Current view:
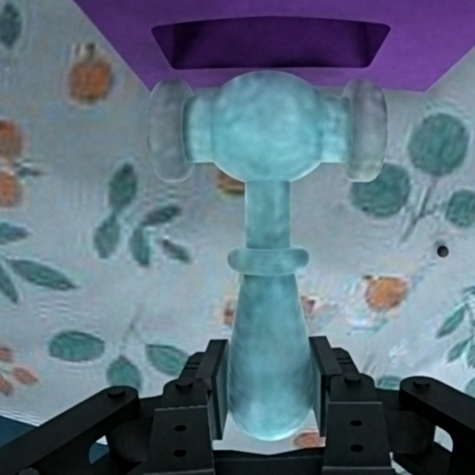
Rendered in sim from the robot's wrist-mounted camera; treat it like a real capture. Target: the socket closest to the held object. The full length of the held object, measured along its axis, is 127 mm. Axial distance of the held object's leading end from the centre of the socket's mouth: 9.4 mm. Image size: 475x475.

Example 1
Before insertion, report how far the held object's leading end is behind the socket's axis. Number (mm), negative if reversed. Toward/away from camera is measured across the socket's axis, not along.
2
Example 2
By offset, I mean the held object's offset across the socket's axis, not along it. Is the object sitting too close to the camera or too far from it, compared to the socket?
Too far
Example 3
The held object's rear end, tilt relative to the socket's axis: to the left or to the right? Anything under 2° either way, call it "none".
none
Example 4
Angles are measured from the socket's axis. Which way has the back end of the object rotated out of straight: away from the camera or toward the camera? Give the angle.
Away from the camera, 5°
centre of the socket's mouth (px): (270, 45)
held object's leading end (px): (267, 73)
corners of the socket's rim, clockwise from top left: (146, 24), (395, 22), (366, 70), (174, 72)
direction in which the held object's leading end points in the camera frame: [0.00, -0.99, -0.15]
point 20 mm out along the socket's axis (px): (271, 100)
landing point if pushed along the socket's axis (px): (267, 48)
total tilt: 5°
